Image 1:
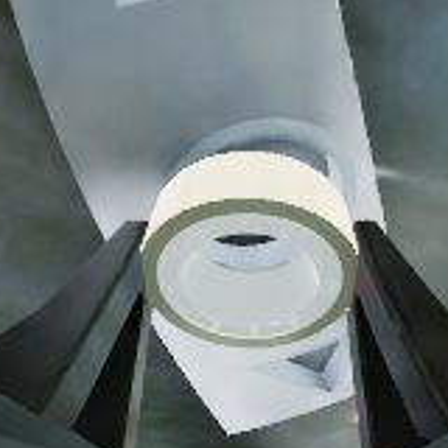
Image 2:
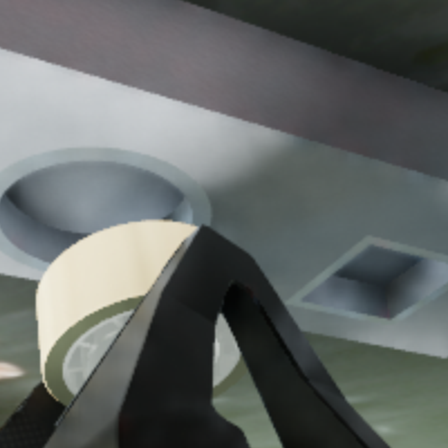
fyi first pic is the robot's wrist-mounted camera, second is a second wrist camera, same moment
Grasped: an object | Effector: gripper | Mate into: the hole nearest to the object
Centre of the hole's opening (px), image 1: [263, 206]
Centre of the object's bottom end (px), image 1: [251, 232]
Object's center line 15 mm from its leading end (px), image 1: [249, 276]
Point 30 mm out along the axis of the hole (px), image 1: [298, 280]
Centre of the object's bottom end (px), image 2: [139, 291]
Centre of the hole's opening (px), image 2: [95, 220]
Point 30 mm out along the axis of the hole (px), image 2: [92, 346]
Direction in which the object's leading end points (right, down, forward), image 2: [-0.17, -0.69, 0.70]
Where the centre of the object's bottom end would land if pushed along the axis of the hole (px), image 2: [138, 216]
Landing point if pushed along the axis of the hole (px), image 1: [234, 189]
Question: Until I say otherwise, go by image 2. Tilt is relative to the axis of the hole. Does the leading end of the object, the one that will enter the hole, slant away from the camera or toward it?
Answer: away
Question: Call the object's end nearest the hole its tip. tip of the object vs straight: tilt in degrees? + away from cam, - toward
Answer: +11°
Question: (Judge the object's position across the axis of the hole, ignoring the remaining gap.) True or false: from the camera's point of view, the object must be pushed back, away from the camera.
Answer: True
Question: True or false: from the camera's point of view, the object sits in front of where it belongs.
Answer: True
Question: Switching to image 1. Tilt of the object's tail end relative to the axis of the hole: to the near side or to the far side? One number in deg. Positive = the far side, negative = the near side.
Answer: -4
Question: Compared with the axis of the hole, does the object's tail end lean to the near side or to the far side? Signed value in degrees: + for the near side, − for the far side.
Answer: +4
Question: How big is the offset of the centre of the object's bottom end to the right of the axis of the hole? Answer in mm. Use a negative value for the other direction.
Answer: -5.0
